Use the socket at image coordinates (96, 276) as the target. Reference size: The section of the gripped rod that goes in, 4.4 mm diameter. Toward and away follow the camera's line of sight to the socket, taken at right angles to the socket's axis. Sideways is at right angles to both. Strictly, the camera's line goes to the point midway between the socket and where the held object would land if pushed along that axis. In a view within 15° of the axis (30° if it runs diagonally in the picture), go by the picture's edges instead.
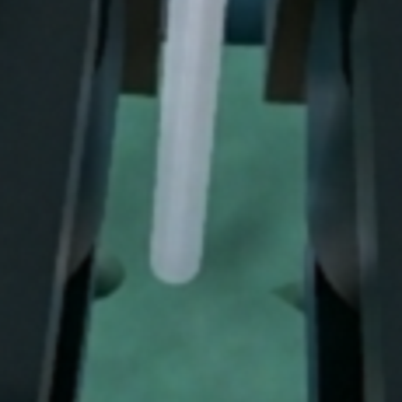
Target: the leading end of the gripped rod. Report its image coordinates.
(175, 265)
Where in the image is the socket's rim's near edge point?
(105, 297)
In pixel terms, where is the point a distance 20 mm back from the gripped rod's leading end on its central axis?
(185, 146)
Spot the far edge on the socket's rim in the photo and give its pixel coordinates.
(88, 255)
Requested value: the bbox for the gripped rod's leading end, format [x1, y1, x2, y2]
[150, 243, 199, 287]
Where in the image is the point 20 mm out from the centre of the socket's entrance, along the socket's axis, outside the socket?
(37, 136)
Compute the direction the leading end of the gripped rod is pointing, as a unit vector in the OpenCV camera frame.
[-0.09, 0.53, 0.84]
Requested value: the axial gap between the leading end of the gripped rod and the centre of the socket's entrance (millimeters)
3.7
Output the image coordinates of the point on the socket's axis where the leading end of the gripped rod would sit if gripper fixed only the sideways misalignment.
(86, 252)
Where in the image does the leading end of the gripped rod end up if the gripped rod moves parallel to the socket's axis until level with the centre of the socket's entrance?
(184, 289)
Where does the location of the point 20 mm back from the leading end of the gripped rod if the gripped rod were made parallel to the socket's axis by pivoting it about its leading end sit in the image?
(120, 120)
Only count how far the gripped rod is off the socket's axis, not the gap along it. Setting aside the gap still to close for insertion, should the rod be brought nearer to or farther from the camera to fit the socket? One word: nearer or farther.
farther
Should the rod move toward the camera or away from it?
away
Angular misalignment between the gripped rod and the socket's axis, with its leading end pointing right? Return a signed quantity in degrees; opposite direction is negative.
-11
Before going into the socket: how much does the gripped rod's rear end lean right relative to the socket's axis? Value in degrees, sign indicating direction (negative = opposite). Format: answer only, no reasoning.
11
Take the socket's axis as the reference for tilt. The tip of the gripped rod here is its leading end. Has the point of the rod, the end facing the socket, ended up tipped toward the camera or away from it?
Away from it
